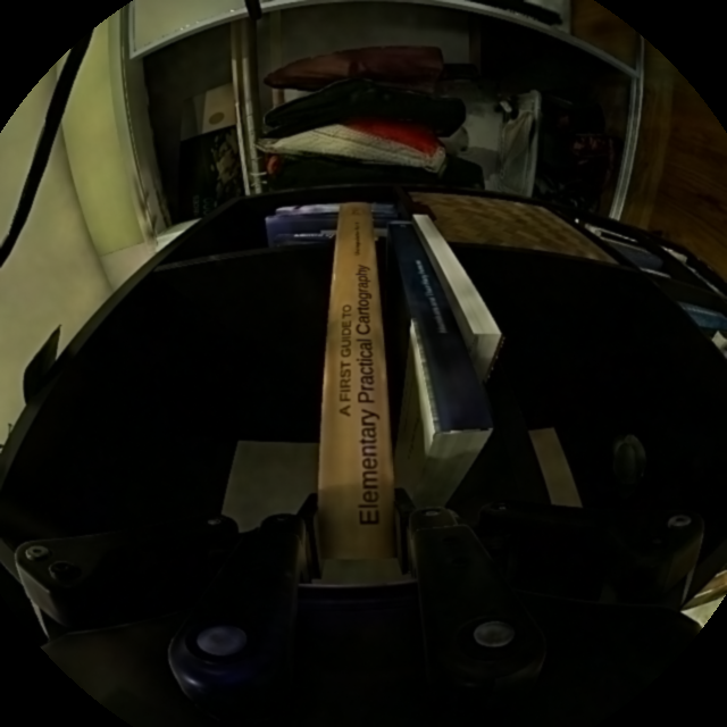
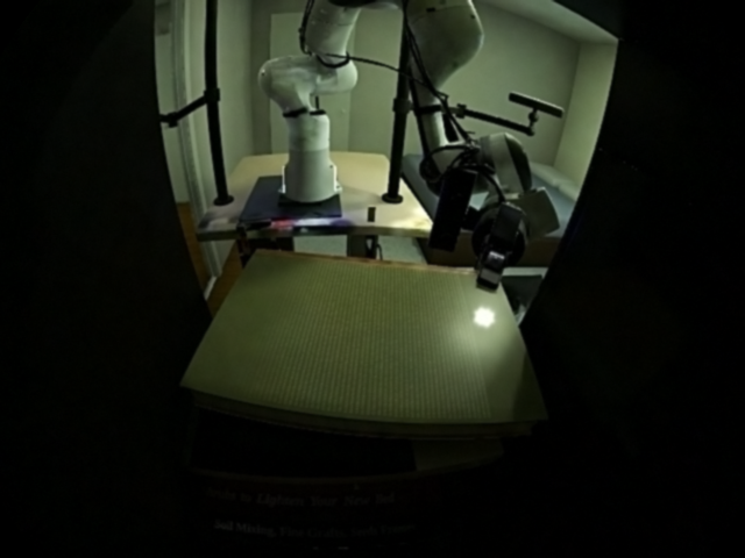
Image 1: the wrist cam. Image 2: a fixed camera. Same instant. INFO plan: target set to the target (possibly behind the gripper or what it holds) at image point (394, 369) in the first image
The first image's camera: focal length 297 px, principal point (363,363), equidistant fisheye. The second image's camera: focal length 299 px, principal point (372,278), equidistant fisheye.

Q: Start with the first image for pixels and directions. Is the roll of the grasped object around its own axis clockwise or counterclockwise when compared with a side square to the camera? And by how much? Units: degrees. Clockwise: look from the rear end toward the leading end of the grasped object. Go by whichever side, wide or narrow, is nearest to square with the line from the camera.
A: Counterclockwise, 33°

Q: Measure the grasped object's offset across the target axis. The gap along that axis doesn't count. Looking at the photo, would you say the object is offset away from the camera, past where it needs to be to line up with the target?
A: No

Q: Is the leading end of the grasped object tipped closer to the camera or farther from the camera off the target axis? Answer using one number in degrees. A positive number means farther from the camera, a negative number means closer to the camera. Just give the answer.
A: 1

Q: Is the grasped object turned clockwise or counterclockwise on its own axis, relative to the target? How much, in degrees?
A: Clockwise, 9°

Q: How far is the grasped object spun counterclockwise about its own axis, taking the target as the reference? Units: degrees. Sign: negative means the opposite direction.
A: -9

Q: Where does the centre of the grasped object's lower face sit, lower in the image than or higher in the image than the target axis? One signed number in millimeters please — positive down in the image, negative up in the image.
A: 7.9

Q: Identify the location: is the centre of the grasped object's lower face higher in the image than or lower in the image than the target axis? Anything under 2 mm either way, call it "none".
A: Lower

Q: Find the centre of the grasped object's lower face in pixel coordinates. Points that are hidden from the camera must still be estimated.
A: (377,379)

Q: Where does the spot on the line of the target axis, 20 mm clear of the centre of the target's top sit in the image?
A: (370,369)

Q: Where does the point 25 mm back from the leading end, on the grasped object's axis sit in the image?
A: (343,380)

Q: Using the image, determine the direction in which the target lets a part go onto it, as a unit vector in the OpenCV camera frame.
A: [1.00, -0.02, -0.01]

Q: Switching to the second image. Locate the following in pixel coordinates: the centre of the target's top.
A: (338,370)

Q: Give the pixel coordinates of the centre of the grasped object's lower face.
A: (370,342)

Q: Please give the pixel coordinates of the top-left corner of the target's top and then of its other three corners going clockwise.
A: (225,297), (446,295), (505,453), (179,465)

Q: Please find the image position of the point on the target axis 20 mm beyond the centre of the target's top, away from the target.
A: (338,356)

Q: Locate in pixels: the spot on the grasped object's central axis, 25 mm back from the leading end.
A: (372,321)

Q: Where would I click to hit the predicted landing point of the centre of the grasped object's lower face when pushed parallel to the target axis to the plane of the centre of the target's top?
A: (368,353)

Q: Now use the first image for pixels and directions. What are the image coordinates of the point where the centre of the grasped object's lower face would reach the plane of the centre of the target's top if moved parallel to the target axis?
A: (398,379)
